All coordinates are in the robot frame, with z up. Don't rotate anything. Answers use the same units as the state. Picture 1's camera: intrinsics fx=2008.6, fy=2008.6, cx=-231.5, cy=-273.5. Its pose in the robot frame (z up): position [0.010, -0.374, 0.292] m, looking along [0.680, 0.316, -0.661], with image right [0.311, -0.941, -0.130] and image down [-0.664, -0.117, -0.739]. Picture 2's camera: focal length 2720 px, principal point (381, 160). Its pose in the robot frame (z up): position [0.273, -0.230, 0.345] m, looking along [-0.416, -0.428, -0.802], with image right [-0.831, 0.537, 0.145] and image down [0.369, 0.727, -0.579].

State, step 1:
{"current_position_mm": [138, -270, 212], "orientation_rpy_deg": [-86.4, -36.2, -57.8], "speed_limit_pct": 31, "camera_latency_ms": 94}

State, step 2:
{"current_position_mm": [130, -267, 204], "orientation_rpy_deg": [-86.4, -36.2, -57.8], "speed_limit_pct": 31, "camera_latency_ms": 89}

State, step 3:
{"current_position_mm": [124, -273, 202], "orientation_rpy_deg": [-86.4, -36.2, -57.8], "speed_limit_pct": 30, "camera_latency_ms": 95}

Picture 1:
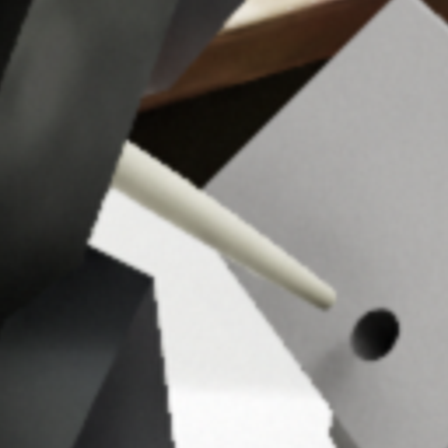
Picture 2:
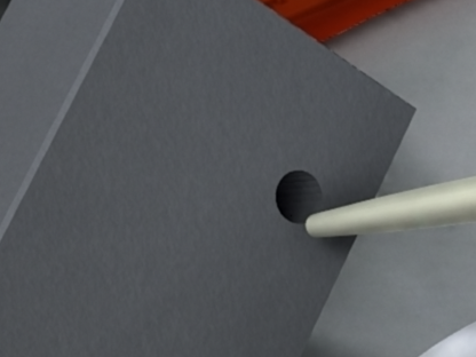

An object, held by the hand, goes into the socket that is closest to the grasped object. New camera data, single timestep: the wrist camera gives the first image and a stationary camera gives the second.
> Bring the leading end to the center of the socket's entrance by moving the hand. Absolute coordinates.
[122, -279, 200]
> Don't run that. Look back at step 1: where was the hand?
[138, -270, 212]
